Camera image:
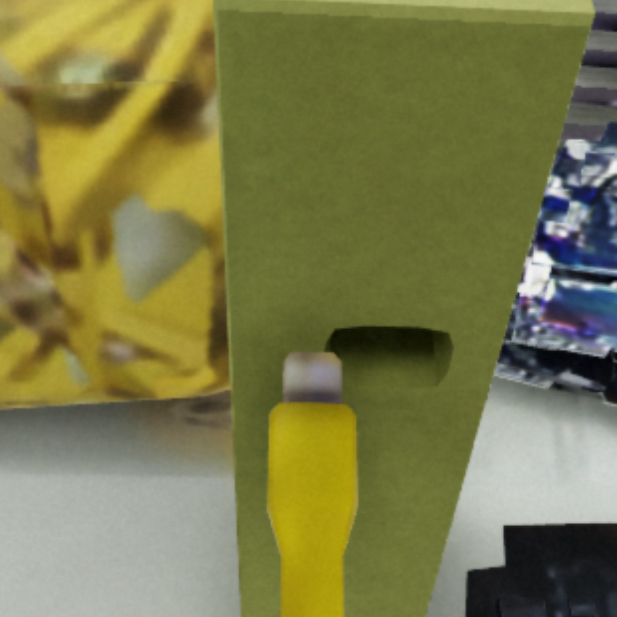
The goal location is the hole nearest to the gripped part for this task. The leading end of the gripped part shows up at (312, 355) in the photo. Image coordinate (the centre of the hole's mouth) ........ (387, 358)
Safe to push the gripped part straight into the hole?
No. Swing the gripped part's tail end 12.0 degrees to the near side, pivoting on its leading end. Move the gripped part 9 mm right and 7 mm to the far side. Then push it straight in.
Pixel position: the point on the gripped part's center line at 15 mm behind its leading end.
(312, 477)
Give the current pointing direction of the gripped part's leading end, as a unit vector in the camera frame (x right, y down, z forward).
[0.00, -0.94, 0.35]
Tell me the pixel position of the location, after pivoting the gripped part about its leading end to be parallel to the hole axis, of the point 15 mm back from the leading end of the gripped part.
(312, 461)
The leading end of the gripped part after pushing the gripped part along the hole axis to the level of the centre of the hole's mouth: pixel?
(312, 316)
